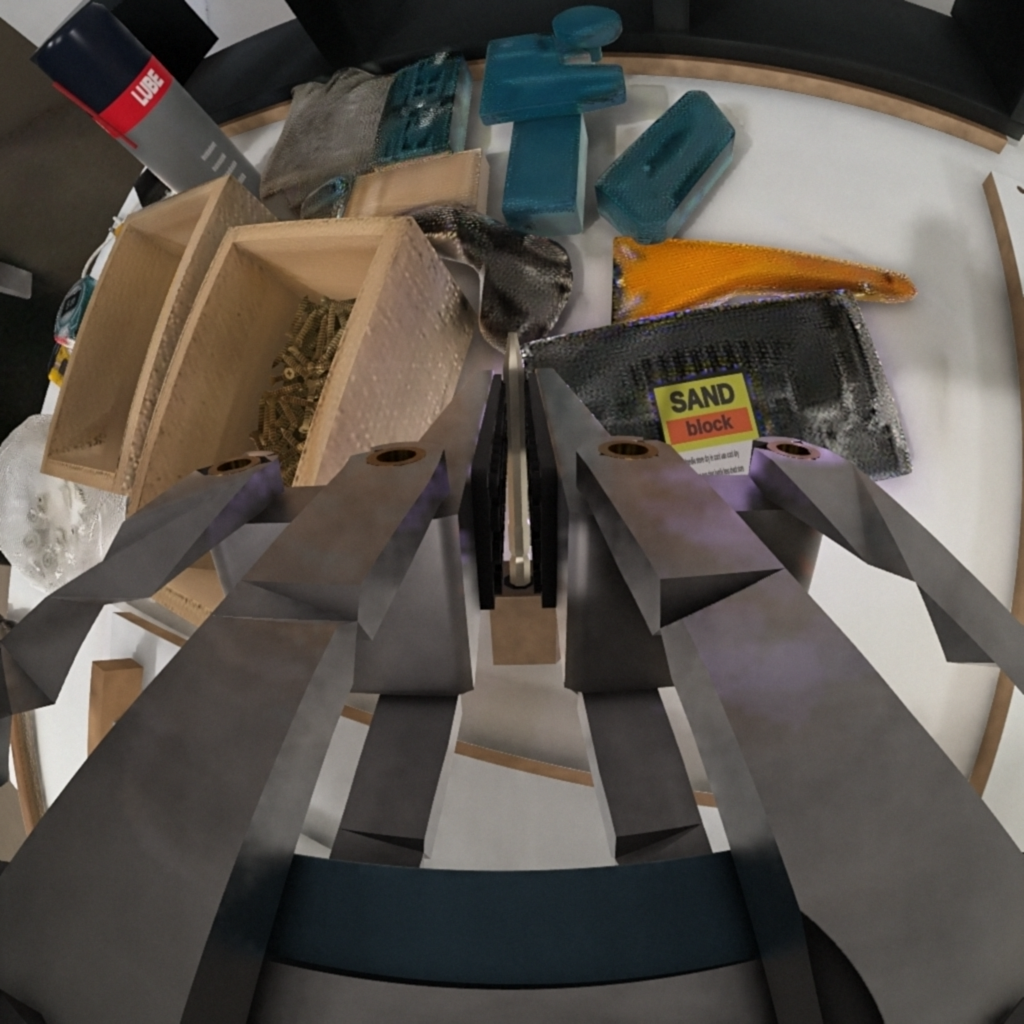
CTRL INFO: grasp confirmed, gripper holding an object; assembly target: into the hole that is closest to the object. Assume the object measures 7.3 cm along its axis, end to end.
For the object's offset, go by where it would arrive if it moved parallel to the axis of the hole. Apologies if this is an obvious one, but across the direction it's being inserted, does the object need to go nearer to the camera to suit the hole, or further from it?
further

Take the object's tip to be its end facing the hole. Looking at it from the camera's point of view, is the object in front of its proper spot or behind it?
front

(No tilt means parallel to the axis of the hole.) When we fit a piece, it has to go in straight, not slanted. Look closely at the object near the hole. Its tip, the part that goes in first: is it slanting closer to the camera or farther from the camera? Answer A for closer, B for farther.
B

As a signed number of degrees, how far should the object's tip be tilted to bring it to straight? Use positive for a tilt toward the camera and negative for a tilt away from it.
+5°
